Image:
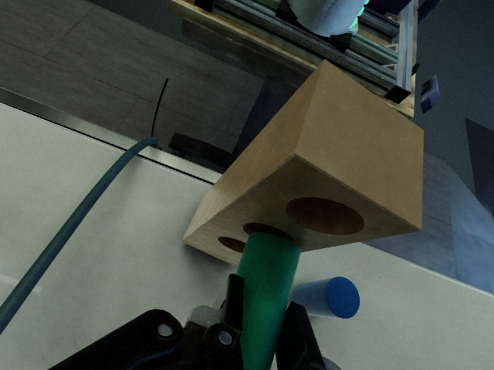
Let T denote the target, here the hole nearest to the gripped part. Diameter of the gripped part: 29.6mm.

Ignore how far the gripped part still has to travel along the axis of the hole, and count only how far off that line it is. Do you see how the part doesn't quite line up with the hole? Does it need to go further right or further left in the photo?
It needs to go further left.
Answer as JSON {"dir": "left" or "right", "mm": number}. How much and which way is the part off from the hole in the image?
{"dir": "right", "mm": 4.2}
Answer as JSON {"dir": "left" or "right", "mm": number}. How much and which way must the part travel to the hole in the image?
{"dir": "left", "mm": 4.2}
